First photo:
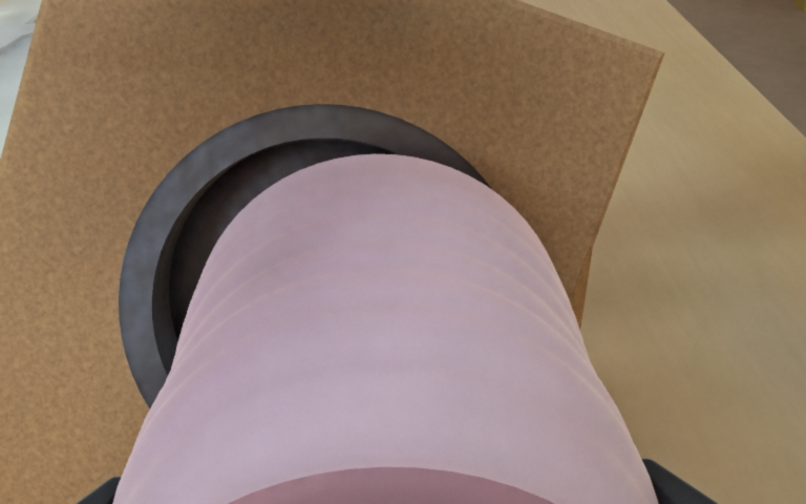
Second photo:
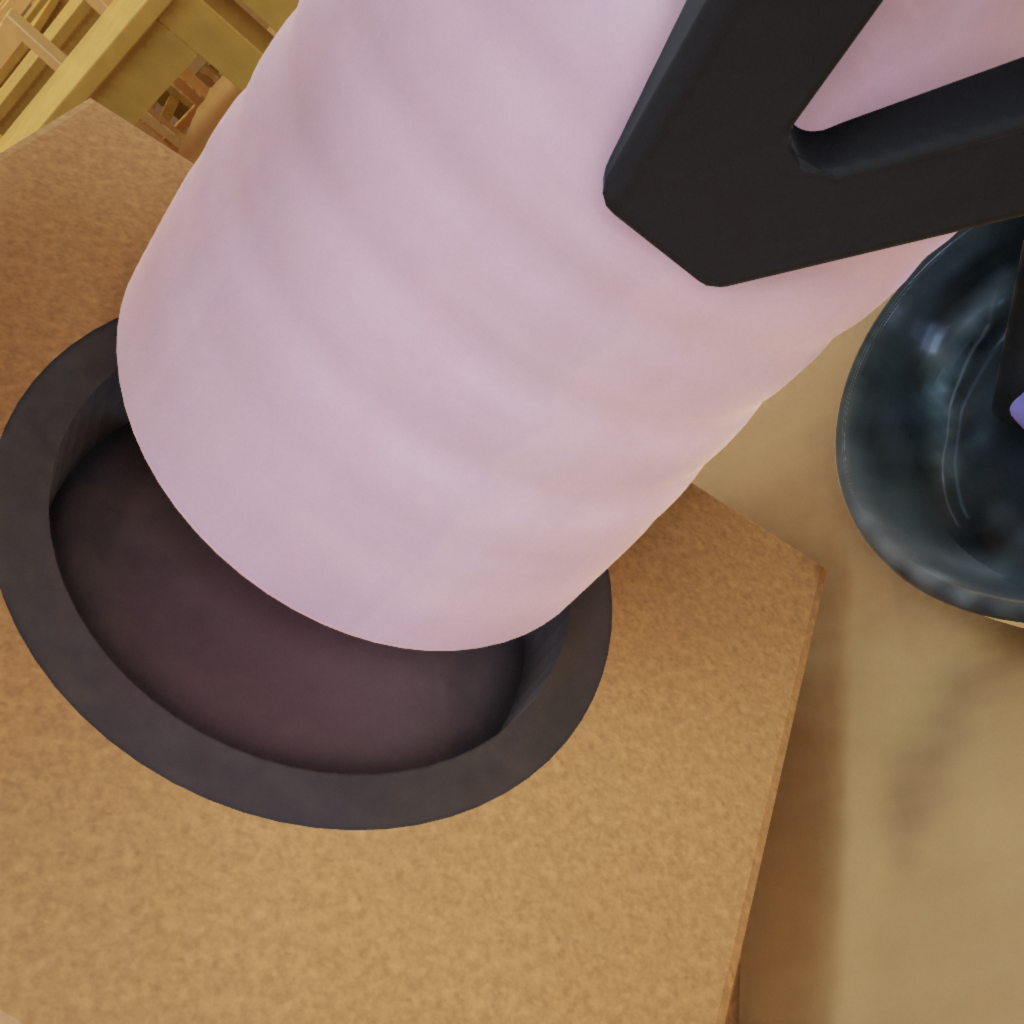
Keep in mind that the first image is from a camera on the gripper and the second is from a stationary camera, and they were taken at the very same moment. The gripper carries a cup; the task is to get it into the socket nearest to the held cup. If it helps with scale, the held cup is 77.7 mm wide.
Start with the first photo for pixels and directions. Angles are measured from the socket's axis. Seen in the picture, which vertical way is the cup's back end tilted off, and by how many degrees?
Down, 7.6°

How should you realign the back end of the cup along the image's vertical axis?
Tilt it up

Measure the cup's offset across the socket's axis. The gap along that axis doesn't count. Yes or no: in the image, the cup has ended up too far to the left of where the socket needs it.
No

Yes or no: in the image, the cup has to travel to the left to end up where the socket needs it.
Yes

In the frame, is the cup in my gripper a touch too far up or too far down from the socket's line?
down

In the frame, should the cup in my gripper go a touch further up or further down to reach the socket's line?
up

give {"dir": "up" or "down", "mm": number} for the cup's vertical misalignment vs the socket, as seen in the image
{"dir": "down", "mm": 1.5}

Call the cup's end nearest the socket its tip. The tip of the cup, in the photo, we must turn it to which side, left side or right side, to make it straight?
left
